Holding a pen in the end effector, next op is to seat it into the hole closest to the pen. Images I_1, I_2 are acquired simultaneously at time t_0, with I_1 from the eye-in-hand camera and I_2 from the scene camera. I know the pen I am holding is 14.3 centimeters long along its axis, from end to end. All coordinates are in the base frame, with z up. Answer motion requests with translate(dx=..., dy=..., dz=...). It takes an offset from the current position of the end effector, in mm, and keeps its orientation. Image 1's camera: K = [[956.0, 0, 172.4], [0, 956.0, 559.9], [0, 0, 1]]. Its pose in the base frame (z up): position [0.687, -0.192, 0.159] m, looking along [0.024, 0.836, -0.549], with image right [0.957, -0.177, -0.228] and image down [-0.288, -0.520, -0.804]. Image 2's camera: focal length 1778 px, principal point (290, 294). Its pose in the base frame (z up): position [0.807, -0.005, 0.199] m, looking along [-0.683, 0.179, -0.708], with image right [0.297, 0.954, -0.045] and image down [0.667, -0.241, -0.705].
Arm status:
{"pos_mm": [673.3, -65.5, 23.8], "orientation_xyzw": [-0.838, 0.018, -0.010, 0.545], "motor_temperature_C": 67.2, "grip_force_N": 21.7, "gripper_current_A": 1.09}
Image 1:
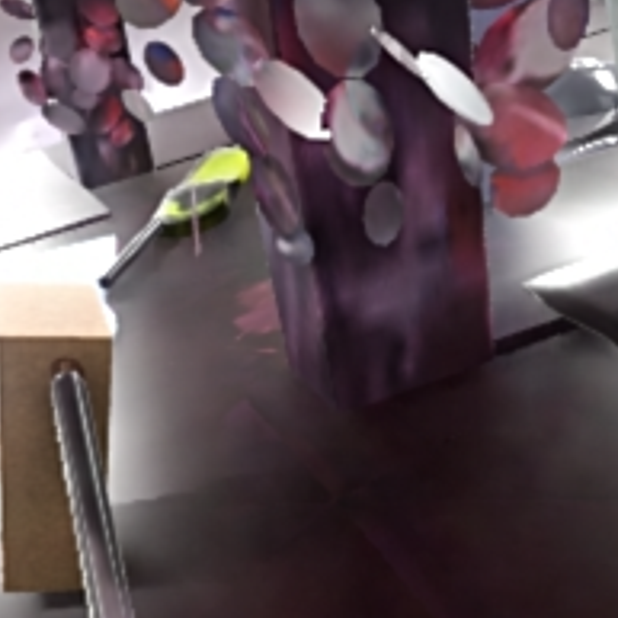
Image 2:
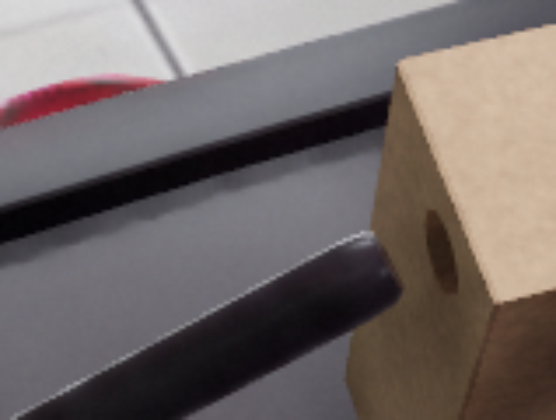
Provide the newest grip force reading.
21.7 N
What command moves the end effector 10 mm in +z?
translate(dx=0.0, dy=0.0, dz=10.0)
